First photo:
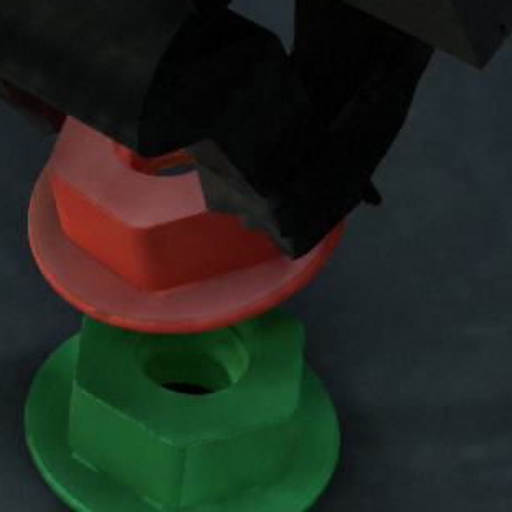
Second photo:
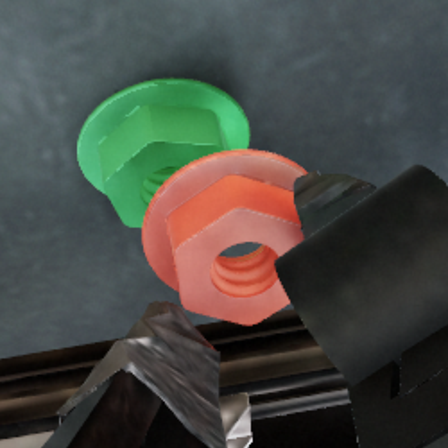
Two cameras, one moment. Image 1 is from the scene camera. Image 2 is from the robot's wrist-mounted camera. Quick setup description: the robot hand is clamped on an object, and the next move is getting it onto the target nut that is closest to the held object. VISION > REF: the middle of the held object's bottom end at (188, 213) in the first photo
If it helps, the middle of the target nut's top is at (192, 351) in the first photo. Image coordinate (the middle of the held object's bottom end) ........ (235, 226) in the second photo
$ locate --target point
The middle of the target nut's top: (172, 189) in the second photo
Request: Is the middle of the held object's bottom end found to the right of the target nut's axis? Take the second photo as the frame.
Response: Yes
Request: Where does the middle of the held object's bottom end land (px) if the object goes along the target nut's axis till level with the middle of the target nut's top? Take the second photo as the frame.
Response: (224, 184)
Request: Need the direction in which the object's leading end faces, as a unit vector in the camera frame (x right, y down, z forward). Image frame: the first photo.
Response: [0.19, 0.70, 0.69]
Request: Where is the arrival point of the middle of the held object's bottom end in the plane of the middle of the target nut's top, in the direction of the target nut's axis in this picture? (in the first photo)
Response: (180, 283)
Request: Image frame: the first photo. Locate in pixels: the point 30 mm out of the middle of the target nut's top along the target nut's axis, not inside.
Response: (217, 145)
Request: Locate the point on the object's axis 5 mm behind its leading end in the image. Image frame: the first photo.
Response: (181, 182)
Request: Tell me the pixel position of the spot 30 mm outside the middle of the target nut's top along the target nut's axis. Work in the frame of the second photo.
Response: (196, 319)
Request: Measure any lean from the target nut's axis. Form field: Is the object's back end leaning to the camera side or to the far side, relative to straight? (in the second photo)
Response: The back end leans 13.5° to the camera side.
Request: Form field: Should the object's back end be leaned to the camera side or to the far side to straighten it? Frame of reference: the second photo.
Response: The back end should be leaned 13.5° to the far side.
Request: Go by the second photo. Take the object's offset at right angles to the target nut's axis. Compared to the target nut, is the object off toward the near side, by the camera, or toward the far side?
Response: Toward the far side, 1.7 mm.
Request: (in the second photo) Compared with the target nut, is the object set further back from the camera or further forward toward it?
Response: Further back
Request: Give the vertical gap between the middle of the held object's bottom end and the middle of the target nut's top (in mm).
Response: 10.7
